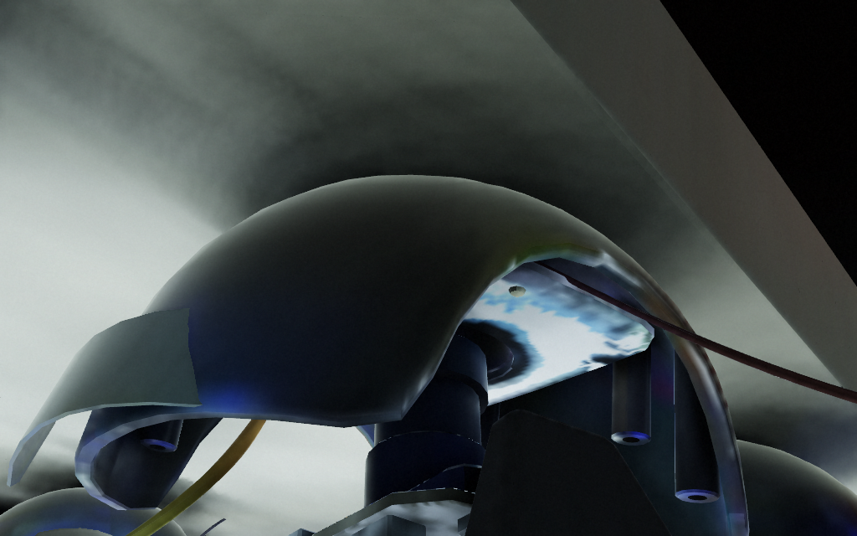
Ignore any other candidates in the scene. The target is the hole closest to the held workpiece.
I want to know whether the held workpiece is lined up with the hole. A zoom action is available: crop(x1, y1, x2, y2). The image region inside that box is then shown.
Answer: crop(240, 86, 690, 536)
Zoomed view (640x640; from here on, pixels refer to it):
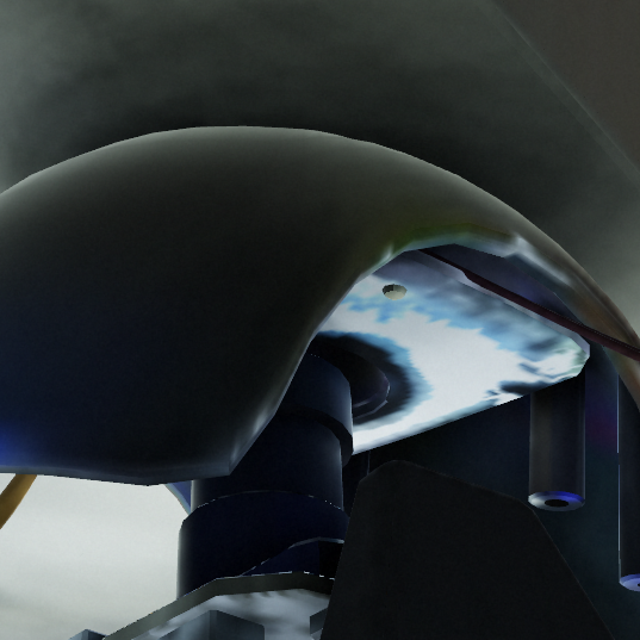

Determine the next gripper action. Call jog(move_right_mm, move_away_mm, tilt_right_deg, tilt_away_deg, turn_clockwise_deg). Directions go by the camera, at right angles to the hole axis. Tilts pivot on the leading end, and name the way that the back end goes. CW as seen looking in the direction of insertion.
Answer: jog(0.3, 5.6, -6, 12, 0)
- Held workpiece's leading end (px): [266, 391]
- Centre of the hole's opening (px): [270, 382]
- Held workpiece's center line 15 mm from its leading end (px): [267, 532]
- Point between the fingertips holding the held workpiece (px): [235, 611]
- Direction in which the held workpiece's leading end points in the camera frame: [-0.01, -0.78, 0.63]
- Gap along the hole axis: 3.3 mm
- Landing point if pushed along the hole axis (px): [270, 359]
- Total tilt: 13.0°
